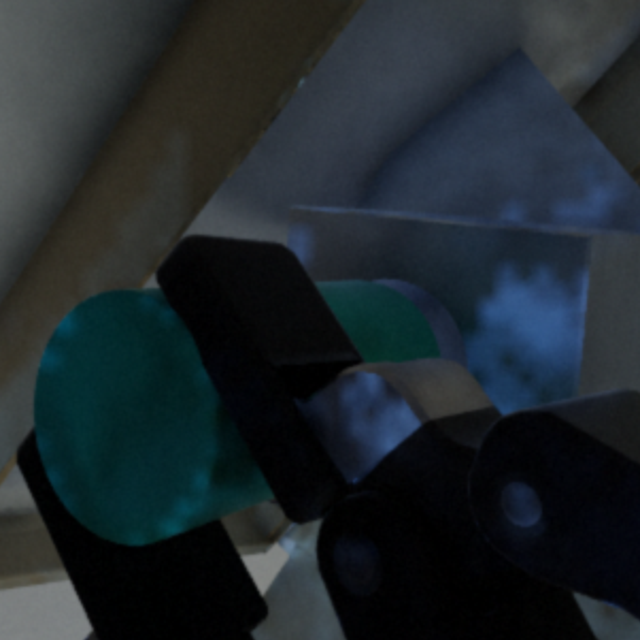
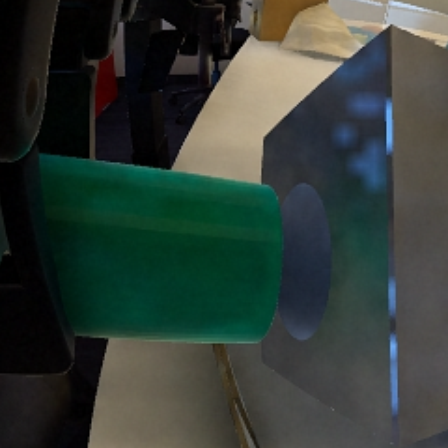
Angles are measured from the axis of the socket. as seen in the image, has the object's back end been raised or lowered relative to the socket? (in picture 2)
it's been raised.
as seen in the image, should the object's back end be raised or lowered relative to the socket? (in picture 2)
it should be lowered.
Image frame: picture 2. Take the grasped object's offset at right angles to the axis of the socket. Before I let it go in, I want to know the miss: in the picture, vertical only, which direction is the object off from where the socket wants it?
Down
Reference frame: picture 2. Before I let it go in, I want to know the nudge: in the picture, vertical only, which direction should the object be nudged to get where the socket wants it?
Up
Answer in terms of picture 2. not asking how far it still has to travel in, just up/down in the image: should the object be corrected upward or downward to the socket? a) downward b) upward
b
